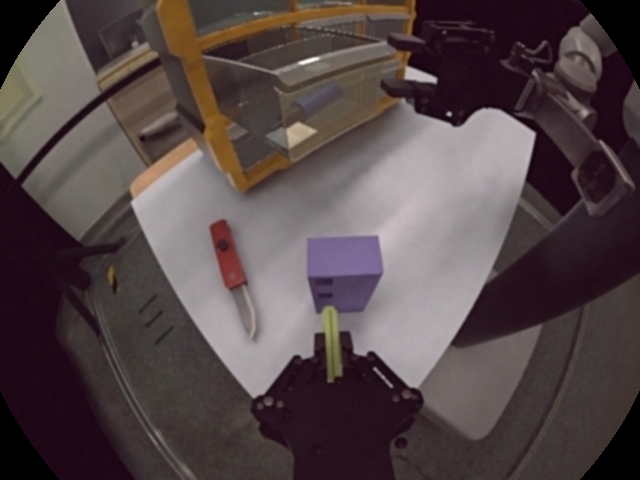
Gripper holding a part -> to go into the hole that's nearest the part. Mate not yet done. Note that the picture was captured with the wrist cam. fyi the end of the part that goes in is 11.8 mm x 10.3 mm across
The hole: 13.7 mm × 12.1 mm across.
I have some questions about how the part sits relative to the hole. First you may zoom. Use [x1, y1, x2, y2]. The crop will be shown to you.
[270, 260, 370, 360]
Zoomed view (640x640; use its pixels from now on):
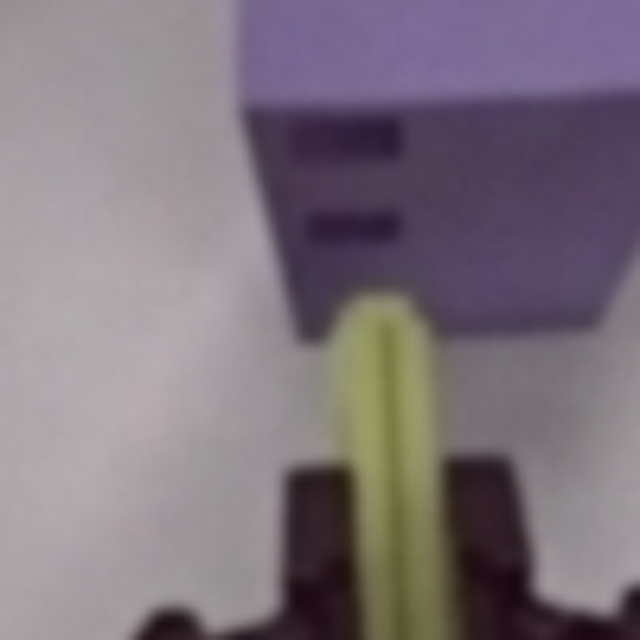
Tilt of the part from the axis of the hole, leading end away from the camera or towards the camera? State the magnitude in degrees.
Towards, 1°
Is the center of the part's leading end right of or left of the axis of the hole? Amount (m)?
Right, 0.0026 m
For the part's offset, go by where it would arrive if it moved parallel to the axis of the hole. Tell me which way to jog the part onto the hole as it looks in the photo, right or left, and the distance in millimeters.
Left, 2.6 millimeters
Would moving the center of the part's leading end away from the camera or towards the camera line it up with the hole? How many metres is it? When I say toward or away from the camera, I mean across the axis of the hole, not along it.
Can't tell exactly from this view: probably between 0.0090 m towards and 0.0030 m away. I'd look again from closer, or from another side.
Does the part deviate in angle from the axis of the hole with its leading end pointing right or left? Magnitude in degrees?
Left, 1°
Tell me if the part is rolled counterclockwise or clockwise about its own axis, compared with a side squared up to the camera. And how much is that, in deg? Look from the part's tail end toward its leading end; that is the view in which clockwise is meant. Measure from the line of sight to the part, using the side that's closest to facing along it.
Can't tell exactly from this view: probably between 26° clockwise and 5° counterclockwise. I'd look again from closer, or from another side.
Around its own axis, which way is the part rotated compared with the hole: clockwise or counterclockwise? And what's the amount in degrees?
Hard to tell from this view: somewhere between 32° clockwise and 1° clockwise. I'd look again from closer, or from another side.
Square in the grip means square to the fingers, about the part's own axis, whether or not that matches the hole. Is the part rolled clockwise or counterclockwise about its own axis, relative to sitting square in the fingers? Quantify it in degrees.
Hard to tell from this view: probably between 19° clockwise and 12° counterclockwise. A closer look or another angle would help.
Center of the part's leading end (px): [374, 304]
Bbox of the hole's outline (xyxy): [298, 209, 400, 245]
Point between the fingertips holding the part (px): [397, 487]
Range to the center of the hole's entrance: 19.2 cm
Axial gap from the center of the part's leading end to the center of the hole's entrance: 0.0100 m
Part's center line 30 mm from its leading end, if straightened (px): [382, 552]
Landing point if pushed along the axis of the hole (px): [372, 225]
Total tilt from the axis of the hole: 2°
